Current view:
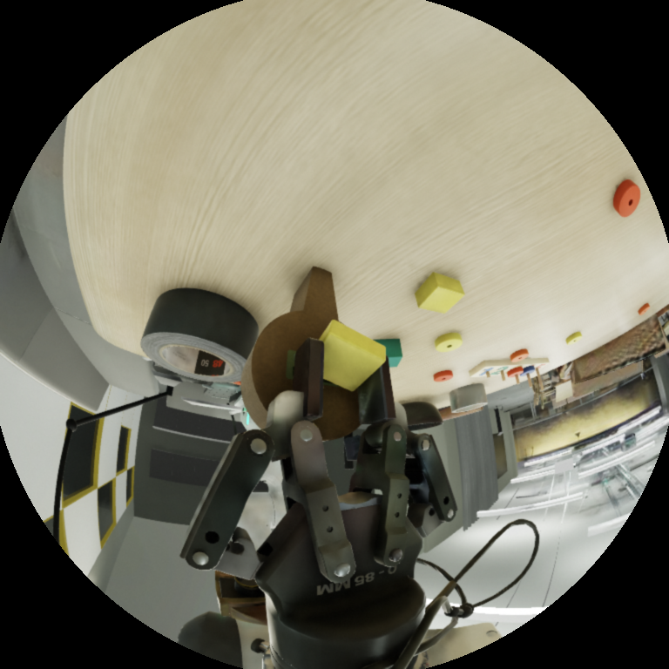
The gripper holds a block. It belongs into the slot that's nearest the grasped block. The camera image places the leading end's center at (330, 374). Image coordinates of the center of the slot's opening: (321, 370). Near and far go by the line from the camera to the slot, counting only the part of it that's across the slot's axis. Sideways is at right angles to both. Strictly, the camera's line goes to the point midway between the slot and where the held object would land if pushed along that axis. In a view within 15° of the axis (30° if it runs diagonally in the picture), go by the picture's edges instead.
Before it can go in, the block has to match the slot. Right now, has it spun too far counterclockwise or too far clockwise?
clockwise
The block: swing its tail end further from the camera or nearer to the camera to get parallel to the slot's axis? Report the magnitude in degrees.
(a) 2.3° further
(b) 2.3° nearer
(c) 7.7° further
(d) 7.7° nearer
d
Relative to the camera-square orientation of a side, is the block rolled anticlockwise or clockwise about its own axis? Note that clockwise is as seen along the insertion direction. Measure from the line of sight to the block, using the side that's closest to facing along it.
Anticlockwise
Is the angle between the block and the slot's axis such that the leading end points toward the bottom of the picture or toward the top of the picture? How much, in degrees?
Down, 10.7°
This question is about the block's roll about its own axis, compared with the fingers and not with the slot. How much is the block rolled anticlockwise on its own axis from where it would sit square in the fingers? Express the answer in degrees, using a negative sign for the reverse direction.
-18.5
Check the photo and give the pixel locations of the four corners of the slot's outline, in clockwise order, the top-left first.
(293, 353), (346, 364), (346, 385), (292, 376)
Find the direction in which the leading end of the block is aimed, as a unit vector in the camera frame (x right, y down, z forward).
[-0.46, 0.63, 0.63]
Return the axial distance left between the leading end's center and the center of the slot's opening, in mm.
4.9 mm
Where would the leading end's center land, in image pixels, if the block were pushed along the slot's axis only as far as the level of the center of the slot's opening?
(326, 376)
